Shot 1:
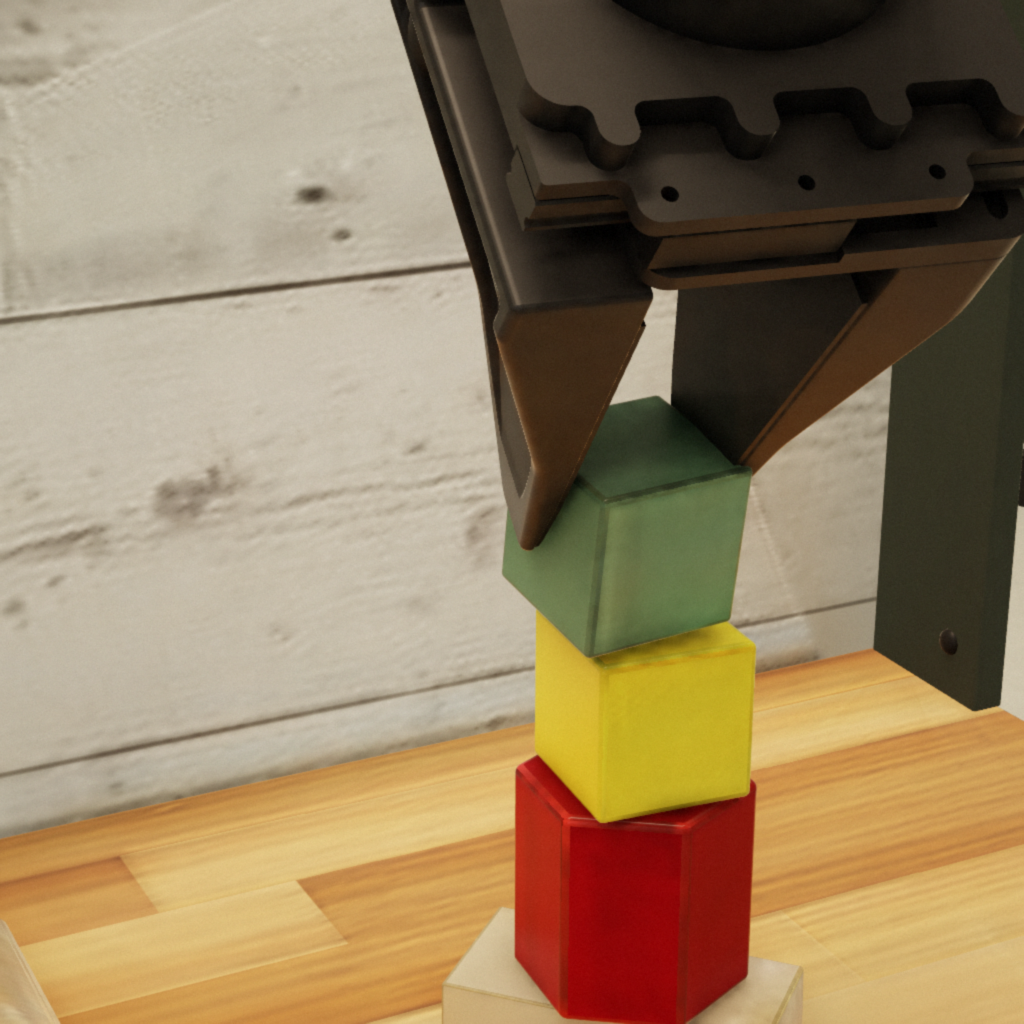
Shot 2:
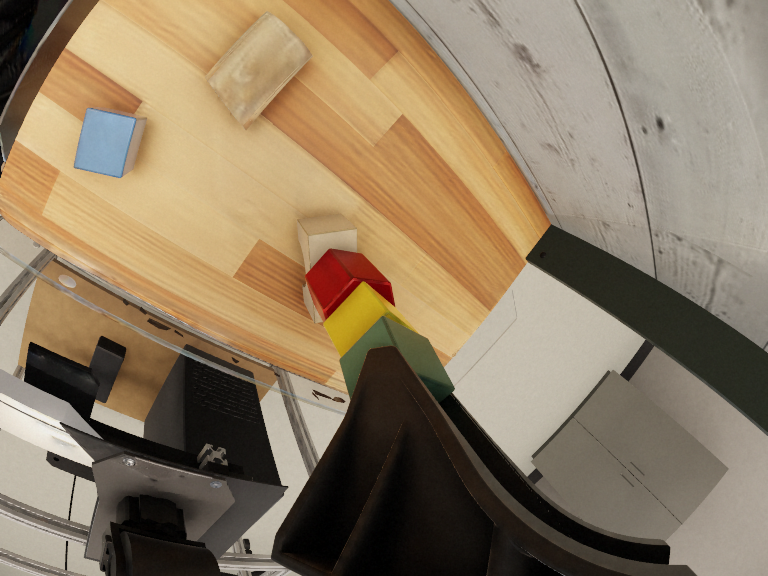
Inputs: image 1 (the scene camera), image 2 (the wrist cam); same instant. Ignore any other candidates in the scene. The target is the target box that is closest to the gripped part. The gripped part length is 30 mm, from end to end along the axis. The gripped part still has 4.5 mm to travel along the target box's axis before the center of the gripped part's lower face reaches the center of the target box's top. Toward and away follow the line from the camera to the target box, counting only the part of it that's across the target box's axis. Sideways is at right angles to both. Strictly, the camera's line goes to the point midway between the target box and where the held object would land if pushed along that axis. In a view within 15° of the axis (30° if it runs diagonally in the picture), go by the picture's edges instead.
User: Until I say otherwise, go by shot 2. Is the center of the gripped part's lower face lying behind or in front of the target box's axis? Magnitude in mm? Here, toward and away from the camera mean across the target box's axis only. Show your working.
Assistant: Shot 2: leading end at [384, 348], target box at [384, 349]
Shot 1: leading end at [614, 599], target box at [645, 622]
Let g be the gap along the axis, d the offset away from shot 2's camera, and s the offset to the right in shot 2
s ≈ -0.1 mm
In shot 2 it looks -0.5 mm out along the axis: 0.72 g + 0.69 d = -0.5
In shot 1 it looks -5.3 mm across the axis (right is positive): 0.98 d - 0.19 s = -5.3
Solving: g = 4.5 mm, d = -5.4 mm
Answer: 5.4 mm in front

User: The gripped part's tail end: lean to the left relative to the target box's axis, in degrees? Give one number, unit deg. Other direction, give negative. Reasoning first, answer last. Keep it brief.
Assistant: Leading end at [384, 348]
10 mm back along its center line: [391, 365]
If it were straight, that would be at [394, 363]
The difference has a component of 4.3 px to the left
At about 2.45 px/mm, that's 4.3 / 2.45 = 1.8 mm
Its tail end leans asin(1.8 / 10) = 10° that way, so its leading end points to the right
Answer: +10

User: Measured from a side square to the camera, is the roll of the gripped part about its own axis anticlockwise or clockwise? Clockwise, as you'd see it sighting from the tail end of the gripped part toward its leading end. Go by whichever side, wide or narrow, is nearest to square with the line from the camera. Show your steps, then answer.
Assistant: Across its leading end, its midline runs from [363, 369] to [406, 326]
Square to the camera, that would run from [353, 361] to [415, 335]
So it's rolled about 32° anticlockwise
Answer: Anticlockwise

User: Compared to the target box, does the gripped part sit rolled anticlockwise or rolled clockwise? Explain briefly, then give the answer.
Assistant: Across its leading end, its midline runs from [363, 369] to [406, 326]
Matched to the target box, that would run from [359, 367] to [410, 328]
So it's rolled about 9° anticlockwise
Answer: Anticlockwise

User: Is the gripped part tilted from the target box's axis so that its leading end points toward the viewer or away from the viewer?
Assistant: Toward

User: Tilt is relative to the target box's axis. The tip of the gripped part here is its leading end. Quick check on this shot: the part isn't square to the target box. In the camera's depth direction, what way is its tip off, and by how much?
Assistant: Toward the camera, 3°
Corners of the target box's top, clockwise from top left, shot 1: [535, 602], [684, 580], [759, 642], [602, 667]
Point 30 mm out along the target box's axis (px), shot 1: [649, 456]
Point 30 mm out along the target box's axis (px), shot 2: [417, 394]
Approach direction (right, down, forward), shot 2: [-0.42, -0.46, 0.78]
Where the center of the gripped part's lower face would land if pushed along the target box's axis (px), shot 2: [379, 342]
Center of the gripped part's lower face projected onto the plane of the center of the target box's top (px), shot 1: [614, 624]

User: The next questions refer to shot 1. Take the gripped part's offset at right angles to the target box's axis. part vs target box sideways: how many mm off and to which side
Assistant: 5.3 mm, left

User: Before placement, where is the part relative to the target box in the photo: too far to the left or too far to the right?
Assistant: It's too far to the left.
